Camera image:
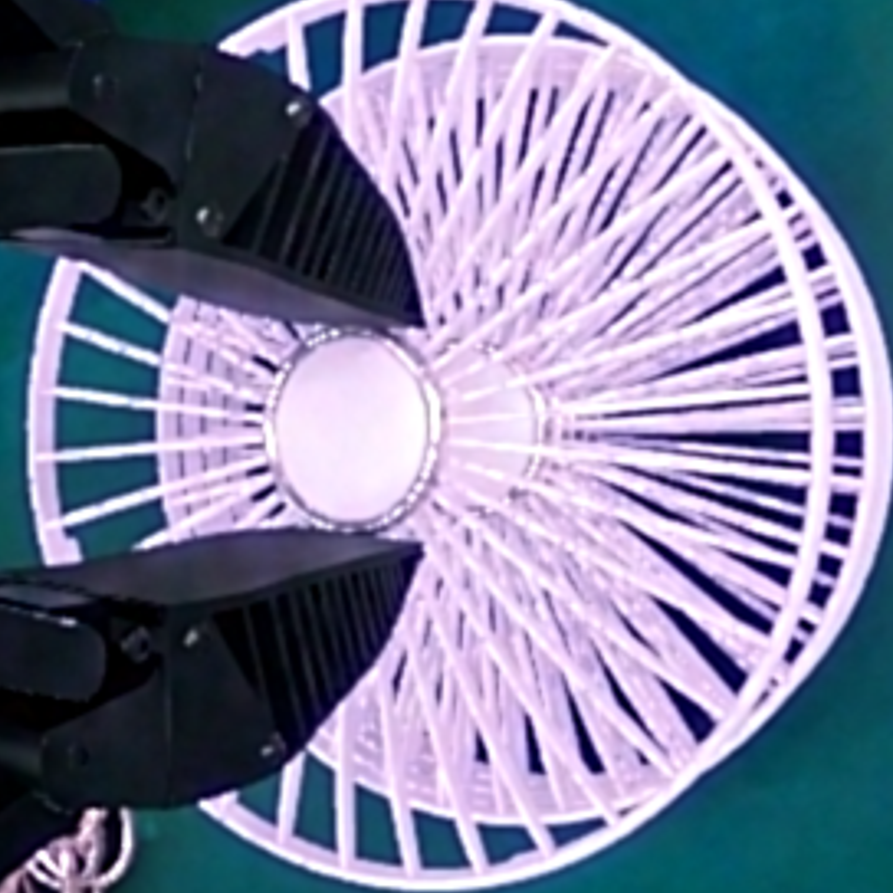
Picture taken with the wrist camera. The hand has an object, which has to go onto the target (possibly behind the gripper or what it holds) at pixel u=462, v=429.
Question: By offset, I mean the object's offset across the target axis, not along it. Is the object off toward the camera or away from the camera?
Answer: away from the camera
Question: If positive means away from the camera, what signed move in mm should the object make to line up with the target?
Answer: -2.9 mm
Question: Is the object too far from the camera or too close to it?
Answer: Too far from the camera, by 2.9 mm.
